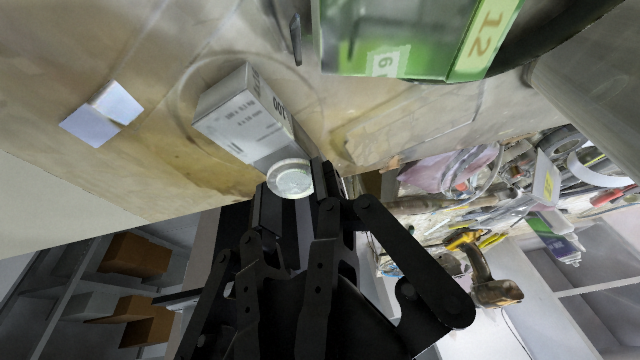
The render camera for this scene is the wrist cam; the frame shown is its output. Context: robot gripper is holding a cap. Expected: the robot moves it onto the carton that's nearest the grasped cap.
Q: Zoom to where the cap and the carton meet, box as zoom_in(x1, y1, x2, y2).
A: zoom_in(220, 70, 370, 220)
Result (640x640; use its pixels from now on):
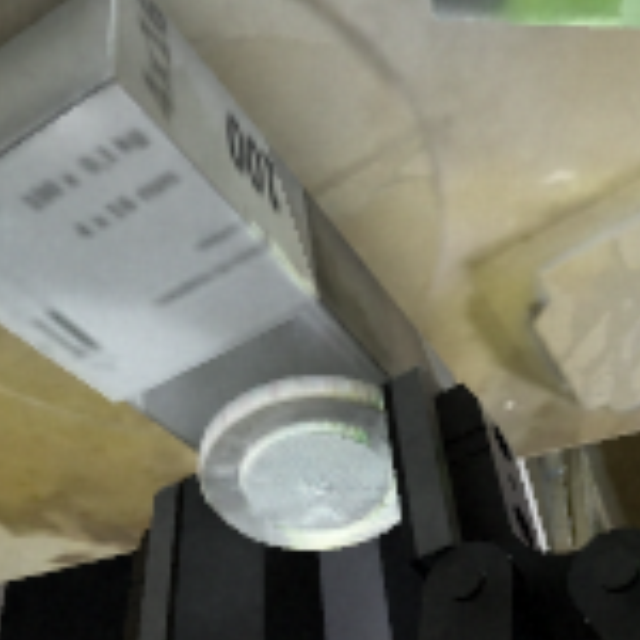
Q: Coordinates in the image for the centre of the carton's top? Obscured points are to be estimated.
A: [318, 441]
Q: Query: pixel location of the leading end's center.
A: [316, 458]
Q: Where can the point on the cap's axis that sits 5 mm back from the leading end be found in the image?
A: [317, 480]
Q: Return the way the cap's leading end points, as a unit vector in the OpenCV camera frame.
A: [-0.12, -0.73, 0.67]
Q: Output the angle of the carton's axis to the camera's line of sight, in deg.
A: 50°
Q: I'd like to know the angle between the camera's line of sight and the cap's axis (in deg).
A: 46°
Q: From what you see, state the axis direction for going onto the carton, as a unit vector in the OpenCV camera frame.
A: [-0.15, -0.78, 0.61]
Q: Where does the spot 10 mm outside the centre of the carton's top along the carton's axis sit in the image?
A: [322, 485]
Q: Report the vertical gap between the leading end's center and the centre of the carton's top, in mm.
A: 7.2 mm
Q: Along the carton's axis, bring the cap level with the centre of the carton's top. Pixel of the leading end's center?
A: [313, 427]
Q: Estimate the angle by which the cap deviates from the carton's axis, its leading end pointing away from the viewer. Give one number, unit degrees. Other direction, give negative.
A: 5
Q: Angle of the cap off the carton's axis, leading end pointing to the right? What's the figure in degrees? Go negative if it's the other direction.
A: 2
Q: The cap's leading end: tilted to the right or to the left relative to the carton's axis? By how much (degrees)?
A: Right, 2°
